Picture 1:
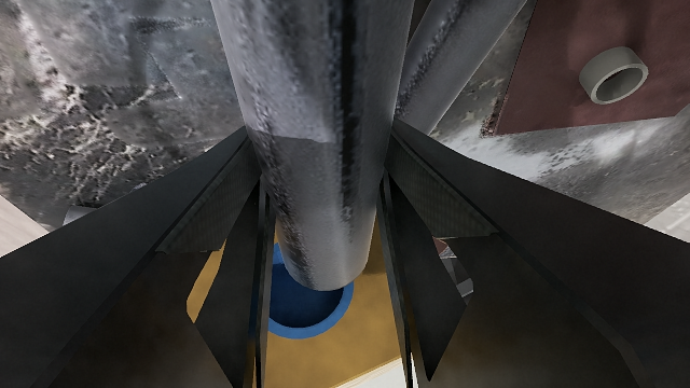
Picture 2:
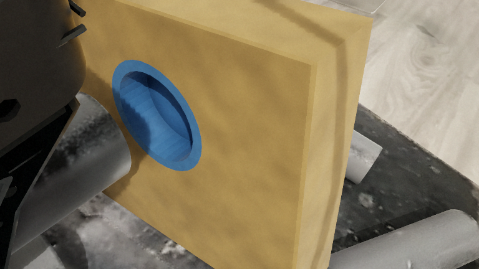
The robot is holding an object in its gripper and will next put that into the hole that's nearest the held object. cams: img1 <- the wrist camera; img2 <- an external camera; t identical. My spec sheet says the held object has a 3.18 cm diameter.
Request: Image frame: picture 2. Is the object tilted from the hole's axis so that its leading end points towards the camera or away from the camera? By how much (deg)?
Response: 0.7 degrees towards
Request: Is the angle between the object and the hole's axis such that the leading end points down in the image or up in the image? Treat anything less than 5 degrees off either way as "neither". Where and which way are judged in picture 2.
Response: neither
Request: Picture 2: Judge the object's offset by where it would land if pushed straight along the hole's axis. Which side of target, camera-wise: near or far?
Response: Far.
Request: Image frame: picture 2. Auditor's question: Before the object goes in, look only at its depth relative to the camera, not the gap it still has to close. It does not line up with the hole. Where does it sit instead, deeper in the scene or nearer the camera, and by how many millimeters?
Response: Deeper in the scene, 12 mm
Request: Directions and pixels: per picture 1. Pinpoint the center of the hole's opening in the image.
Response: (300, 283)
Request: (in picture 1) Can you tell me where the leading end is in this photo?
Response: (325, 249)
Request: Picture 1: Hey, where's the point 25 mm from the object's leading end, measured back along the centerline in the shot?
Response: (324, 214)
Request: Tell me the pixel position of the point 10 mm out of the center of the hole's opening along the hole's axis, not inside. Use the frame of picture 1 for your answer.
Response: (298, 273)
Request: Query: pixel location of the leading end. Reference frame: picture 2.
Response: (98, 134)
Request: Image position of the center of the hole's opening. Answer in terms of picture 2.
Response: (154, 118)
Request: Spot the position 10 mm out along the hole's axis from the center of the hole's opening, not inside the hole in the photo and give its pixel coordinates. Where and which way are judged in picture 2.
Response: (131, 133)
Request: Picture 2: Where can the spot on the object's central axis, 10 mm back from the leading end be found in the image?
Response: (72, 149)
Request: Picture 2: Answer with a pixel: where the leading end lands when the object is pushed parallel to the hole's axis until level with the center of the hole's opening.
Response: (131, 114)
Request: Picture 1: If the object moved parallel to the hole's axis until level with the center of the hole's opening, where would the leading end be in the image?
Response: (326, 264)
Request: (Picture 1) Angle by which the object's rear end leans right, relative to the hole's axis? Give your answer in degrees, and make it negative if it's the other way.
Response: +0.8
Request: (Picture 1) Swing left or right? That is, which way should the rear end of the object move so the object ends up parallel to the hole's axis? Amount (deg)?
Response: 0.8 degrees left
